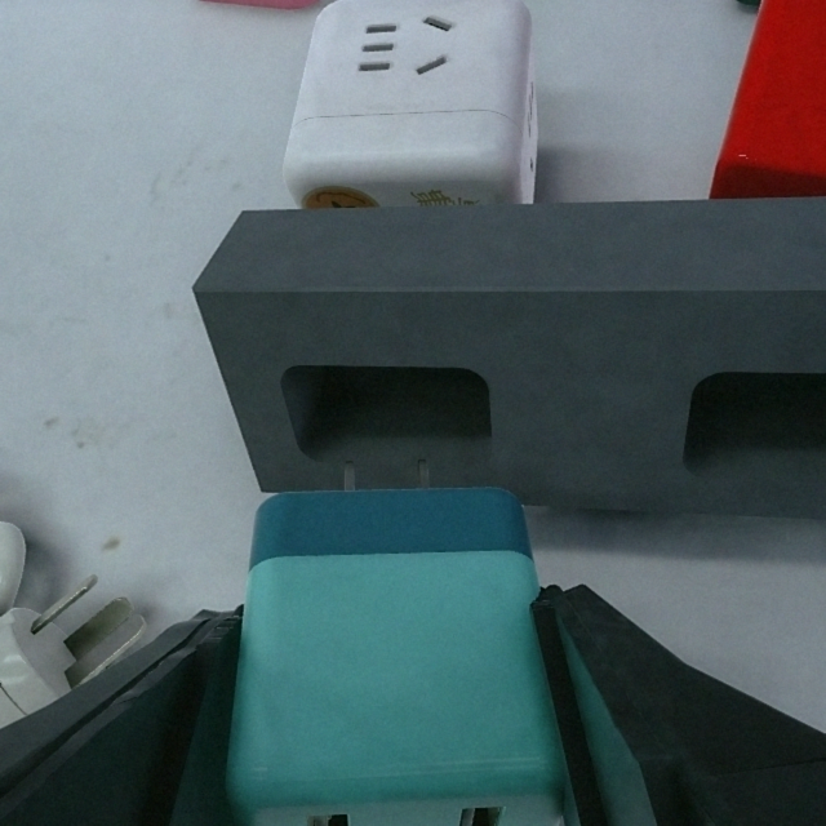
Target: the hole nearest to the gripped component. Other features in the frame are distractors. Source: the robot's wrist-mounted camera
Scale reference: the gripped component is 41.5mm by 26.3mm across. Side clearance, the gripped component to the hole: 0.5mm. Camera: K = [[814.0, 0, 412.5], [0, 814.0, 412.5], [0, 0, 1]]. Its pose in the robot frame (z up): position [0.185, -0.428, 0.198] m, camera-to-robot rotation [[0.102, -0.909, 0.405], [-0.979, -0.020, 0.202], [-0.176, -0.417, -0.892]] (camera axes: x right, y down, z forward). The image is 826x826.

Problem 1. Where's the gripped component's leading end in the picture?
(385, 466)
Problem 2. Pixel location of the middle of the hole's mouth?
(387, 418)
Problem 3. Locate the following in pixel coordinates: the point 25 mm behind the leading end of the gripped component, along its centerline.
(391, 583)
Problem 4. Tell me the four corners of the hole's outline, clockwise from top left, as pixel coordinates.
(274, 364), (487, 368), (494, 469), (302, 461)
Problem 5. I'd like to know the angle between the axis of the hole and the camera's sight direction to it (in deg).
44°
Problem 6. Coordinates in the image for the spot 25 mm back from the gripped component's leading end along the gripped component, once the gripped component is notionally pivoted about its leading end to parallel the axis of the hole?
(355, 581)
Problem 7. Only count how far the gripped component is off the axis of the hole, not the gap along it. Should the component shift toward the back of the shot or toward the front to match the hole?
Toward the back
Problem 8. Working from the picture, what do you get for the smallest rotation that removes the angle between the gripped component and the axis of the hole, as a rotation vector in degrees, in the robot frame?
[-5, 1, -12]
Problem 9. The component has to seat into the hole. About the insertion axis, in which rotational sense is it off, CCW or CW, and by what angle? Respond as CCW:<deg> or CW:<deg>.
CW:8
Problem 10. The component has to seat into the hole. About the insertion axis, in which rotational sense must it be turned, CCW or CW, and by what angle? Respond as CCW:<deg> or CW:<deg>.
CCW:8
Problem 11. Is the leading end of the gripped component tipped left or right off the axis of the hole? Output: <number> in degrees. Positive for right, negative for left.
-13
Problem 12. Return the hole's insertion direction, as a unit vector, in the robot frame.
[0.92, 0.00, -0.40]
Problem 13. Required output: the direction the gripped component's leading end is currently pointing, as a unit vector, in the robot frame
[0.90, 0.22, -0.37]
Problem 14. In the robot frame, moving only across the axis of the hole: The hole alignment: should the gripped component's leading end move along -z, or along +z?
-z
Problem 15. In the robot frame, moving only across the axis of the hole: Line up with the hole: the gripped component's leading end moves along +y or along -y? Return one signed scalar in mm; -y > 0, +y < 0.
-5.1
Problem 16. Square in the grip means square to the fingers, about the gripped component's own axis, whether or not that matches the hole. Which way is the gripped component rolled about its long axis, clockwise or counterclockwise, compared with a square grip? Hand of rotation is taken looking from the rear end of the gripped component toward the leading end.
Clockwise
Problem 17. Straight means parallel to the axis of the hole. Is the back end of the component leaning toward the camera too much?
Yes
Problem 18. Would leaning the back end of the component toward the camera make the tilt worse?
Yes
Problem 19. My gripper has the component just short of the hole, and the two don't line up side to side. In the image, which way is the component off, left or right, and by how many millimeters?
Right, 2.0 mm
